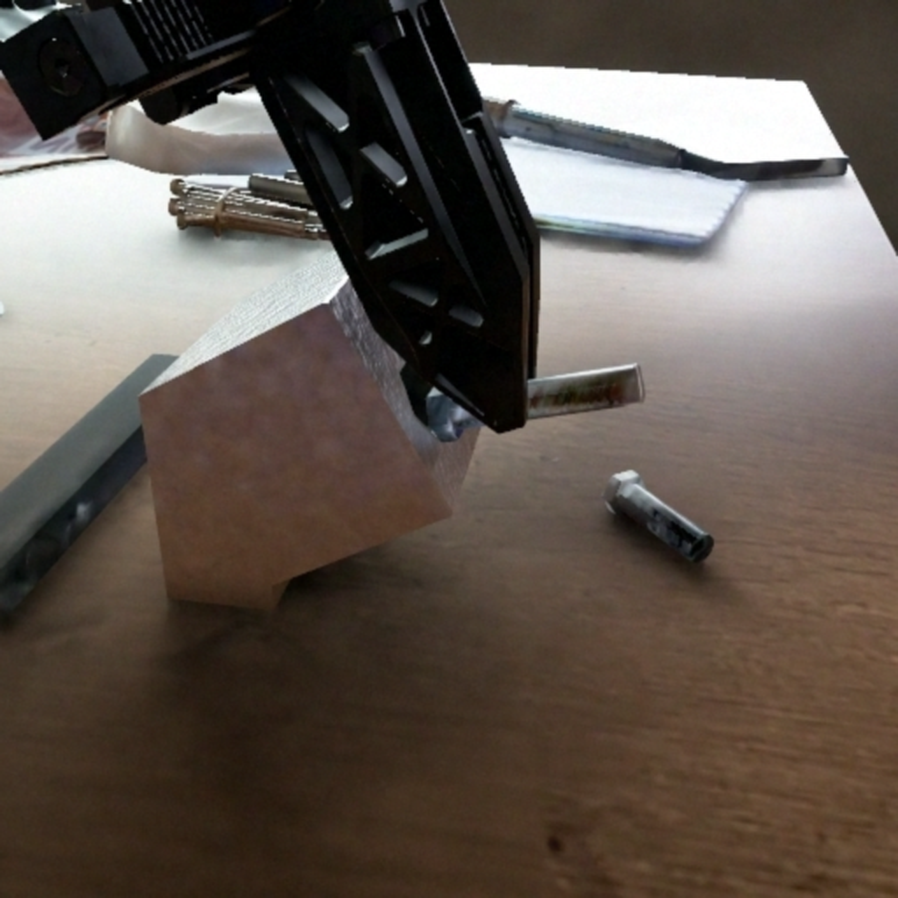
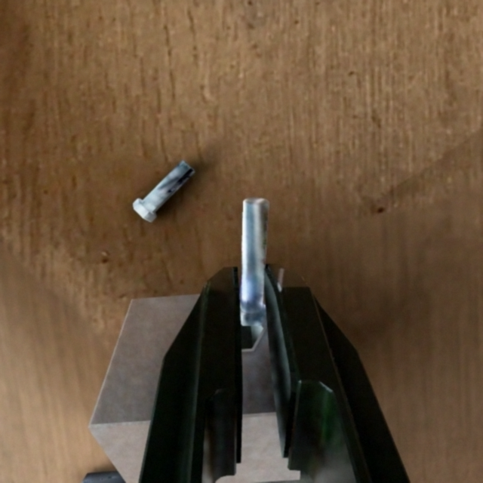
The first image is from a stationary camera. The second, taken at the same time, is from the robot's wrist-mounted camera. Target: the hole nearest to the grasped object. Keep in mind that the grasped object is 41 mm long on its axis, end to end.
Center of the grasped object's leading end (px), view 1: (436, 413)
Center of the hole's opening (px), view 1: (423, 396)
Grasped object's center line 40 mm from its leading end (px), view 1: (636, 384)
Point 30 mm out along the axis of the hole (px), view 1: (556, 337)
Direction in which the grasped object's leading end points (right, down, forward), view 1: [-0.92, 0.12, 0.38]
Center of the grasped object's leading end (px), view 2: (250, 317)
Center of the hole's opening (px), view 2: (237, 330)
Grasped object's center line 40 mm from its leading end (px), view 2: (256, 202)
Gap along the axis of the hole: 2.6 mm
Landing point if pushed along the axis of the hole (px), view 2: (251, 322)
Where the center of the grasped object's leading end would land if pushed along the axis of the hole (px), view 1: (425, 418)
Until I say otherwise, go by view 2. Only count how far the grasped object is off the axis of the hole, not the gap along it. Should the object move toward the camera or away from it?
toward
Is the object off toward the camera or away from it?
away
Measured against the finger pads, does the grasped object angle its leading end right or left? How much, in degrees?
0°
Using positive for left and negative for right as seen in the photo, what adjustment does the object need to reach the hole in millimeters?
+4.7 mm
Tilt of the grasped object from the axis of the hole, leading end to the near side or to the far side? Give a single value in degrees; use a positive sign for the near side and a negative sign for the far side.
+12
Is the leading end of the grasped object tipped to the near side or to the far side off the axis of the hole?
Near side
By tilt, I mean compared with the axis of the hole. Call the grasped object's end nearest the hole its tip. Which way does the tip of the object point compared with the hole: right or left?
Left
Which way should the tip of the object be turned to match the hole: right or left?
Right
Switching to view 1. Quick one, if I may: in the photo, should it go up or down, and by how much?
Up, 4.1 mm
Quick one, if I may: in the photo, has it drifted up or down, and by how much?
Down, 4.1 mm
